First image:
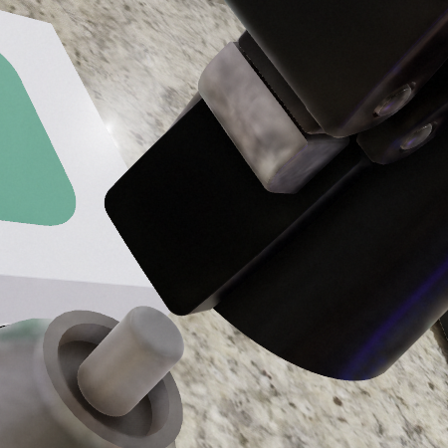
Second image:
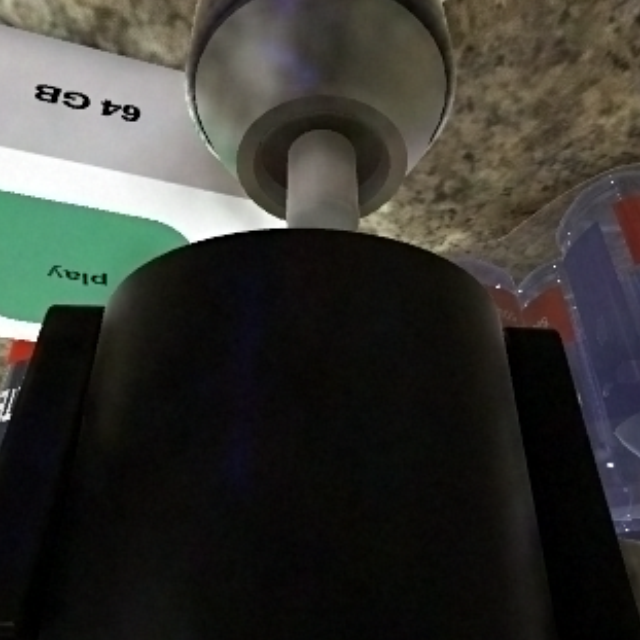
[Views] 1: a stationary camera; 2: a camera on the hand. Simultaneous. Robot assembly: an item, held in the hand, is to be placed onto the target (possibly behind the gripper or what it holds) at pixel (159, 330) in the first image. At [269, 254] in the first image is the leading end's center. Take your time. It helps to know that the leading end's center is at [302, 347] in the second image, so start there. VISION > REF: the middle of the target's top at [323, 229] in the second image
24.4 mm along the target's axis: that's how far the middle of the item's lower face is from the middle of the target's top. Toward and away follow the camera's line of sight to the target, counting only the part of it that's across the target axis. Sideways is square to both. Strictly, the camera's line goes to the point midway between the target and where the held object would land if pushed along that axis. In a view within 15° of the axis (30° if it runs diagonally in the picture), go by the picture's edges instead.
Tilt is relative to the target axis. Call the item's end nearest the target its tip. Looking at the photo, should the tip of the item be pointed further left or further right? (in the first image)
It should be pointed further left.
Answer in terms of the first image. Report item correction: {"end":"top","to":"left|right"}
{"end":"top","to":"right"}
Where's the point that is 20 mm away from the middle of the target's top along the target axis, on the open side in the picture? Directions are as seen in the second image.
[325, 334]
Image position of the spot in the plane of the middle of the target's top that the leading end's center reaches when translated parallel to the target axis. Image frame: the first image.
[183, 343]
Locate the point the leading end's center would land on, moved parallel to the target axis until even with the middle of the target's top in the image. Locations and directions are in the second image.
[302, 213]
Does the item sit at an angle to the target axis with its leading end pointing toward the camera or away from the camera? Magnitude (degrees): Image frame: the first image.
1.1° toward
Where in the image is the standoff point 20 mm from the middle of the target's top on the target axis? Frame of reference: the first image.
[228, 256]
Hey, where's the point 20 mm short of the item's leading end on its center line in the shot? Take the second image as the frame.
[301, 497]
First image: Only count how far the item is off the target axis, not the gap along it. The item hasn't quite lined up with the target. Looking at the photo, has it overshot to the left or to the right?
It has overshot to the right.
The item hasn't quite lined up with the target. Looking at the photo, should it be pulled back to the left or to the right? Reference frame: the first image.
It should be pulled back to the left.
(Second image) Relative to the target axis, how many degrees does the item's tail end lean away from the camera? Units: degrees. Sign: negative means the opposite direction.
2.9
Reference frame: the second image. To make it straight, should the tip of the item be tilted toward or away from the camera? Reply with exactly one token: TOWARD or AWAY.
AWAY
